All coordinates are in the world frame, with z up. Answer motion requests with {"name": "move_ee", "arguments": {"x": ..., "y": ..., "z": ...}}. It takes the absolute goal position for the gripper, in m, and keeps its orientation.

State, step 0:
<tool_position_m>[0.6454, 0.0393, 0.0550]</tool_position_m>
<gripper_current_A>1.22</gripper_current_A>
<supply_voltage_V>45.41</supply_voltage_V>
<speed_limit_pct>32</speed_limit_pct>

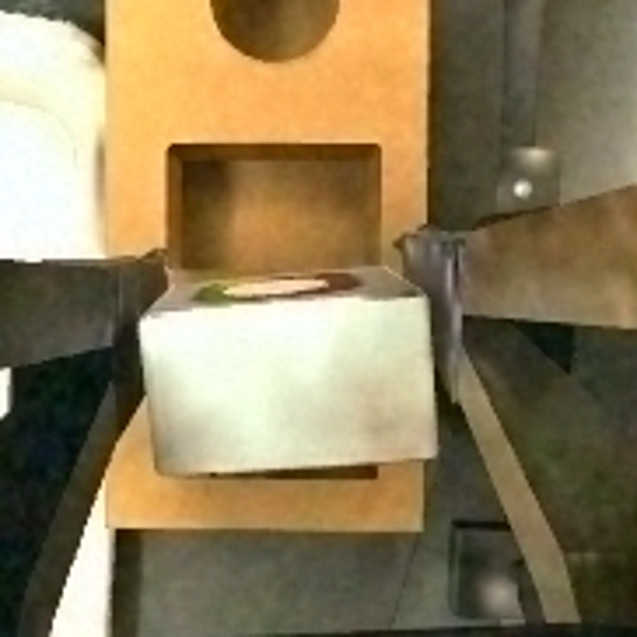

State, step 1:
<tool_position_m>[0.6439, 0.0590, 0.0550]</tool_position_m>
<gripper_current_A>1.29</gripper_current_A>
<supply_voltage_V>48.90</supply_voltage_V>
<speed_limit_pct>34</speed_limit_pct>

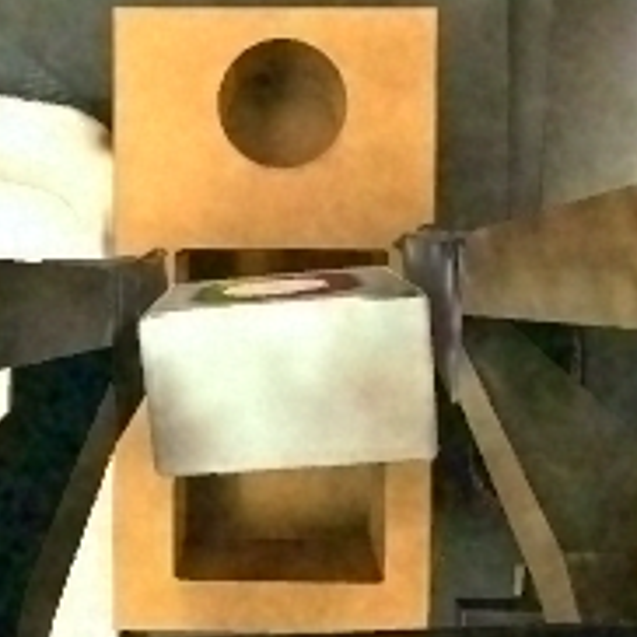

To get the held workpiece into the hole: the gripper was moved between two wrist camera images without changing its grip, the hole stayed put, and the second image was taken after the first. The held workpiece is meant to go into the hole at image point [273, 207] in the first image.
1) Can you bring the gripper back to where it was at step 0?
{"name": "move_ee", "arguments": {"x": 0.6454, "y": 0.0393, "z": 0.0550}}
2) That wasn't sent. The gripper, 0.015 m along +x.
{"name": "move_ee", "arguments": {"x": 0.6589, "y": 0.0590, "z": 0.0550}}
